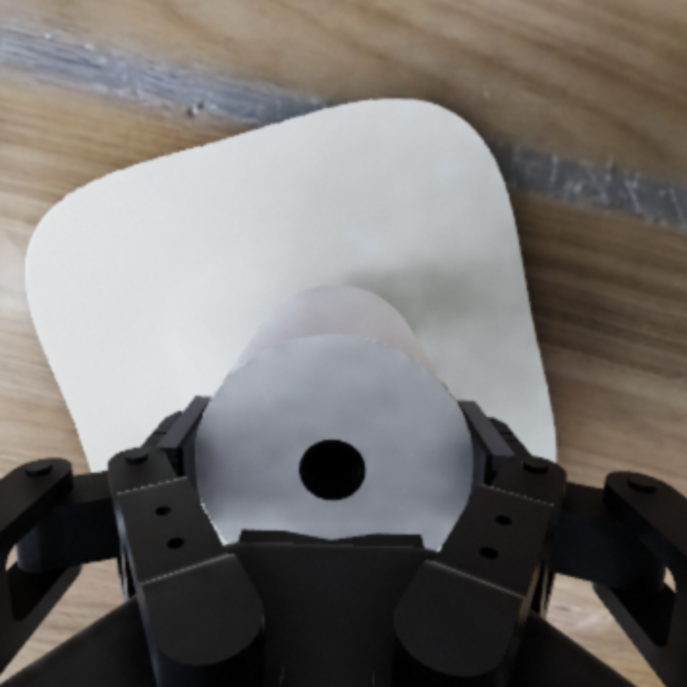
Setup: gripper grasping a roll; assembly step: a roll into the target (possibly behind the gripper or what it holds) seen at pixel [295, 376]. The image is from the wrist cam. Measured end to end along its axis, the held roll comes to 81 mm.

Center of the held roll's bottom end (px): (333, 368)
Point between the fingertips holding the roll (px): (333, 427)
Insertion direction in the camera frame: [0.04, -0.18, 0.98]
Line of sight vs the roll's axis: 18.1°
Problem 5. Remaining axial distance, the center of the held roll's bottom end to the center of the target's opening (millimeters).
Unclear at this size: about 14 to 38 mm. A closer look would help.
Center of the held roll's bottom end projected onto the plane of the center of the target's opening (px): (333, 357)
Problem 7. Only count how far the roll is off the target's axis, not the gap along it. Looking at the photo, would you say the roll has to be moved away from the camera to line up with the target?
Yes
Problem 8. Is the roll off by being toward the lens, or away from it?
Toward the lens, 11.0 mm.
